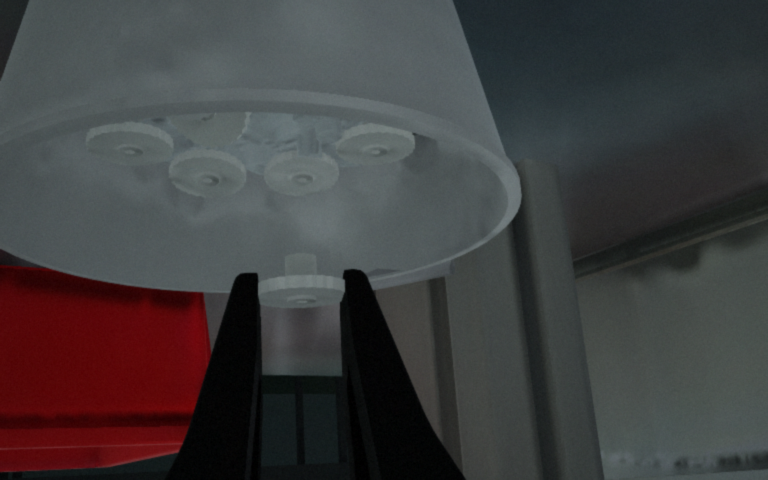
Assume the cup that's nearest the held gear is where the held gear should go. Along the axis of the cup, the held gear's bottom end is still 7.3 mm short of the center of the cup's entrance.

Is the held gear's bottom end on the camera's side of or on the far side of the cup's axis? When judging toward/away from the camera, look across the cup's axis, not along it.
camera's side
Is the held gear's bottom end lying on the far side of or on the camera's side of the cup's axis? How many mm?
6 mm to the camera's side
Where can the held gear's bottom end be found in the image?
x=300, y=257
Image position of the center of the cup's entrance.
x=256, y=228
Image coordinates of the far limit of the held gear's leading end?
x=300, y=261
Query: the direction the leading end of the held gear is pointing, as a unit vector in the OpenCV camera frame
[-0.06, -0.96, 0.28]
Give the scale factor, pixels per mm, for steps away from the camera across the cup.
1.8
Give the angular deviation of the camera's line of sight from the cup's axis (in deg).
71
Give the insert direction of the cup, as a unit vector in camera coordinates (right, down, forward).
[-0.06, -0.95, 0.30]
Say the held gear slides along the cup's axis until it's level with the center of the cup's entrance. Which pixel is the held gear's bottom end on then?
x=299, y=216
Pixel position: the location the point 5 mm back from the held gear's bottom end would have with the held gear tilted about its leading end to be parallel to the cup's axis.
x=301, y=286
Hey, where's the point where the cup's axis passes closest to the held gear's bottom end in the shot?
x=256, y=268
